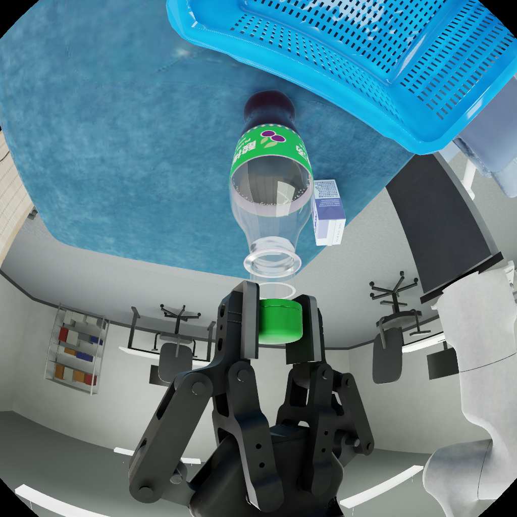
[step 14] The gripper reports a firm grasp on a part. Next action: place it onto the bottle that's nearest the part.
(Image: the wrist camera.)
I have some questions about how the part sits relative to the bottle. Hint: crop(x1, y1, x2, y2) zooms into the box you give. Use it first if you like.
crop(220, 250, 320, 350)
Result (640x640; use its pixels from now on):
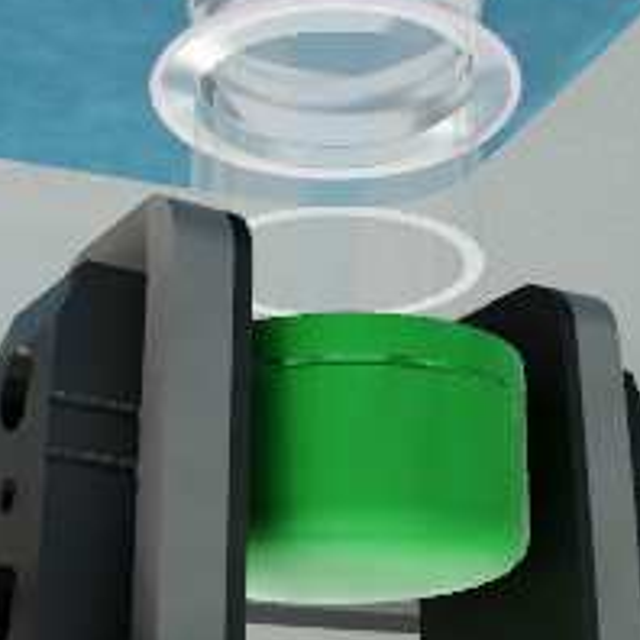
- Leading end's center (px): (339, 375)
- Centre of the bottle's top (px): (336, 268)
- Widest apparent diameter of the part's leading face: 365 px
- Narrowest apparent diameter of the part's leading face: 116 px
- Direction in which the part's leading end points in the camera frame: [0.01, -0.86, 0.51]
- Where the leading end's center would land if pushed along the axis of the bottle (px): (339, 281)
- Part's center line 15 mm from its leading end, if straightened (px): (339, 550)
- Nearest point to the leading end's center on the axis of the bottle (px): (336, 364)
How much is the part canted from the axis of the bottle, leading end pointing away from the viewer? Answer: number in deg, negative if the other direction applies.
0
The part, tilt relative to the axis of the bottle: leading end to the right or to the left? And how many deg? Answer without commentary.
Left, 1°
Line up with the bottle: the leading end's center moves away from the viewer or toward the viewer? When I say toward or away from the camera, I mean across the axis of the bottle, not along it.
Toward
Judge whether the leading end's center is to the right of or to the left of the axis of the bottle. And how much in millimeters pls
Right, 0.3 mm
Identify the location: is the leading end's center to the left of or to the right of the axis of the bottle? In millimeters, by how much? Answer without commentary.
Right, 0.3 mm
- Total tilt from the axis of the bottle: 1°
